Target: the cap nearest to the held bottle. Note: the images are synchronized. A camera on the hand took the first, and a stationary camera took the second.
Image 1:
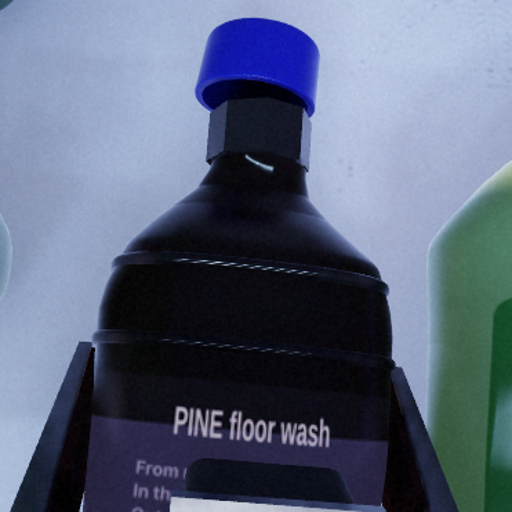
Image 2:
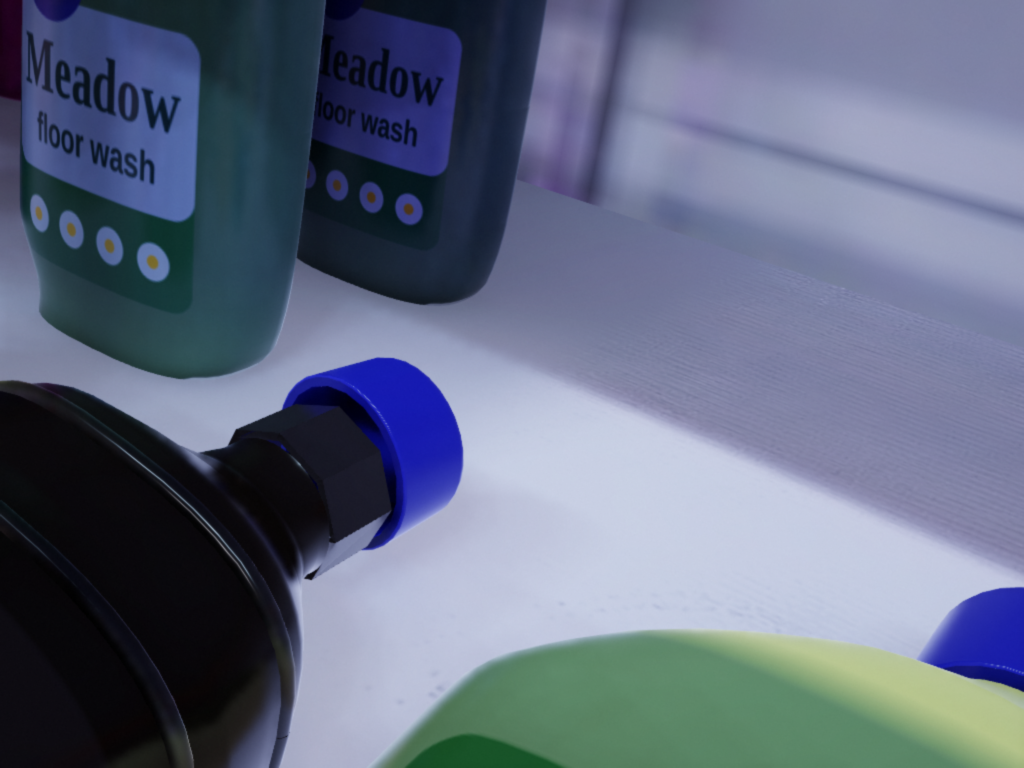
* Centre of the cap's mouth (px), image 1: [254, 103]
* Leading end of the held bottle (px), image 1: [261, 117]
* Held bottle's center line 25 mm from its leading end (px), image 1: [253, 208]
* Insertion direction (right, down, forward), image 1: [0.17, -0.97, 0.17]
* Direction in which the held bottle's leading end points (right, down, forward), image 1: [0.09, -0.98, 0.17]
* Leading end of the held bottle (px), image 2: [331, 475]
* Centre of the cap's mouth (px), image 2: [338, 464]
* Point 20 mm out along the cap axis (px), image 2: [246, 503]
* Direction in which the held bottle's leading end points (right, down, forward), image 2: [0.57, -0.29, 0.77]
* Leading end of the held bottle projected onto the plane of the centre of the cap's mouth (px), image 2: [348, 467]
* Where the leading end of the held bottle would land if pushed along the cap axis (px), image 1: [263, 104]
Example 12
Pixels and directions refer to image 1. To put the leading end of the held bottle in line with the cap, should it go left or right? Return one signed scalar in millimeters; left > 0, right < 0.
2.4
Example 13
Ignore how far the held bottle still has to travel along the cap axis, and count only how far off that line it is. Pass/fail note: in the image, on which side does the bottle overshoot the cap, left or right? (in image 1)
Right
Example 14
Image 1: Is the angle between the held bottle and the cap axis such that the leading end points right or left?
Left
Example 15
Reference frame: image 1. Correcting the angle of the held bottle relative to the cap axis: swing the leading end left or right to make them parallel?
Right
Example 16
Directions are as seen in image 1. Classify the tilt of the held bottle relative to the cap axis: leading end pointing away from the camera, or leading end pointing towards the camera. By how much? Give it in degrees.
0°
